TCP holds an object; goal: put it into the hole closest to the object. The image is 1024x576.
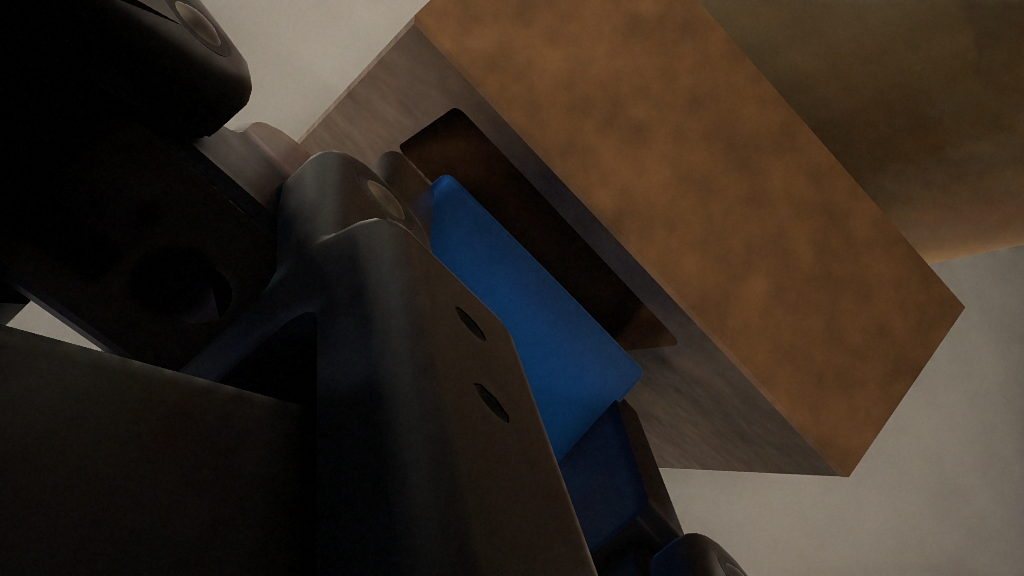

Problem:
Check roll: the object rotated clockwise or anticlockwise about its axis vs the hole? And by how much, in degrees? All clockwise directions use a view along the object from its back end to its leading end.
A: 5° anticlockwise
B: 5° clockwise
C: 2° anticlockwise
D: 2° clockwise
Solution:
A
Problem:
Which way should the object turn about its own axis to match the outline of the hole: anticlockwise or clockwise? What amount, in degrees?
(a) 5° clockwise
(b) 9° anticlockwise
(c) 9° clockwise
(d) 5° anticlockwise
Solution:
a
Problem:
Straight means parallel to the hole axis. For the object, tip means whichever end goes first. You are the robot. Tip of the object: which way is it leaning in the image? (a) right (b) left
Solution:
a
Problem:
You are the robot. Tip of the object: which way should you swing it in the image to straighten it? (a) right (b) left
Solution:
b
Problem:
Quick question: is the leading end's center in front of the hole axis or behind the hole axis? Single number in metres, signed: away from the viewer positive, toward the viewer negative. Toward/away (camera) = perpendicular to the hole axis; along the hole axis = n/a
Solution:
0.004
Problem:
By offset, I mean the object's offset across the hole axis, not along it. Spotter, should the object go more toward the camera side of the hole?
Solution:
Yes
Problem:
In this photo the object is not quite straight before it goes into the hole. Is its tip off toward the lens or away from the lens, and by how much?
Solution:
Toward the lens, 4°
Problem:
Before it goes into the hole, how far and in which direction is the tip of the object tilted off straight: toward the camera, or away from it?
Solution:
4° toward the camera
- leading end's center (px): (529, 279)
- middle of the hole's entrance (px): (534, 241)
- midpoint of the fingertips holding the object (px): (458, 337)
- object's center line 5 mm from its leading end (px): (501, 308)
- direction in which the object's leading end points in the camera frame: [0.66, -0.70, 0.28]
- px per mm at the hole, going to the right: 8.5
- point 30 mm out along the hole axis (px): (364, 431)
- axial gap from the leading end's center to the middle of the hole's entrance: 0.002 m
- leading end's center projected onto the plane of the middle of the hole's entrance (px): (541, 265)
